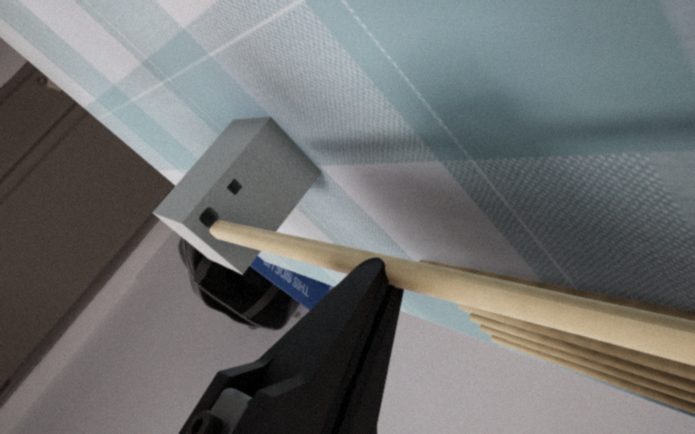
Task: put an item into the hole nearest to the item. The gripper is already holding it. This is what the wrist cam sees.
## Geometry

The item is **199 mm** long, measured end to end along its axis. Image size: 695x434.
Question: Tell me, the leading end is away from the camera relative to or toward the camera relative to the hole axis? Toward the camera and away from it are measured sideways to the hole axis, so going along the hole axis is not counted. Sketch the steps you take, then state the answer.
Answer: Leading end at (218, 229), hole at (209, 217)
Gap along the axis ≈ 17.1 mm
Pushed straight in, it lands at (200, 223)
Its miss has a component of 6.3 px toward the camera
Scale that way ≈ 2.58 px/mm
Offset = 6.3 / 2.58 = 2.4 mm
So: toward
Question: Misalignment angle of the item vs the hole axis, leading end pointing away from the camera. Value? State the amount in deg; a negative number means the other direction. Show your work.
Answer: Leading end at (218, 229)
50 mm back along its center line: (284, 245)
If it were straight, that would be at (288, 253)
The difference has a component of 5.6 px toward the camera
At about 3.2 px/mm, that's 5.6 / 3.2 = 1.7 mm
Its rear end leans asin(1.7 / 50) = 2° that way, so its leading end points away from the camera
So: 2
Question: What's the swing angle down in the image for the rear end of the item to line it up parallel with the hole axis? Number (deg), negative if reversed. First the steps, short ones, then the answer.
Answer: Leading end at (218, 229)
50 mm back along its center line: (284, 245)
If it were straight, that would be at (288, 253)
The difference has a component of 6.3 px up in the image
At about 3.7 px/mm, that's 6.3 / 3.7 = 1.7 mm
Its rear end leans asin(1.7 / 50) = 2° that way, so its leading end points down in the image
So: 2
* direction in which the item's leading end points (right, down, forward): [-0.55, -0.07, 0.83]
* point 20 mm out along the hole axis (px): (230, 224)
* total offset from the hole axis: 4.0 mm
